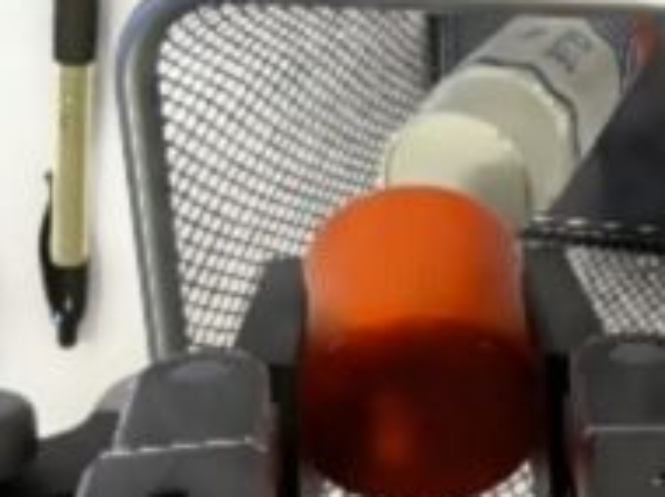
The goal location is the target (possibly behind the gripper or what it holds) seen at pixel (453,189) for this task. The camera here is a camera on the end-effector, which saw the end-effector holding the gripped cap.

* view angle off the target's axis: 28°
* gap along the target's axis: 29.6 mm
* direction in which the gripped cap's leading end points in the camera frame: [0.00, -0.44, 0.90]
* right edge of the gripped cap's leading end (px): (524, 271)
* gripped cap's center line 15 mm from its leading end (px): (416, 360)
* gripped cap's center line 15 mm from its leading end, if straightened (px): (366, 336)
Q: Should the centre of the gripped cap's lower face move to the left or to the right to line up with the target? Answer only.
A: left
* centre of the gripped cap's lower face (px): (413, 277)
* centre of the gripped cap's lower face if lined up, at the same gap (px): (378, 276)
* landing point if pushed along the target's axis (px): (483, 189)
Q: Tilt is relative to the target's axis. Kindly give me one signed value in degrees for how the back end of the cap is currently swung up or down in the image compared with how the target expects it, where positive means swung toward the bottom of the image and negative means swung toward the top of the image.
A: +10°
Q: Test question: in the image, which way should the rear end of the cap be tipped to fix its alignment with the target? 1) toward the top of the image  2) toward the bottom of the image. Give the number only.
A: 1
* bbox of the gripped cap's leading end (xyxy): [302, 183, 524, 364]
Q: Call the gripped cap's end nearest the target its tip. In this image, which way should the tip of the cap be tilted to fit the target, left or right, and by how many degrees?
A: Right, 21 degrees
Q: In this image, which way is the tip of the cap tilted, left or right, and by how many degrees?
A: Left, 21 degrees
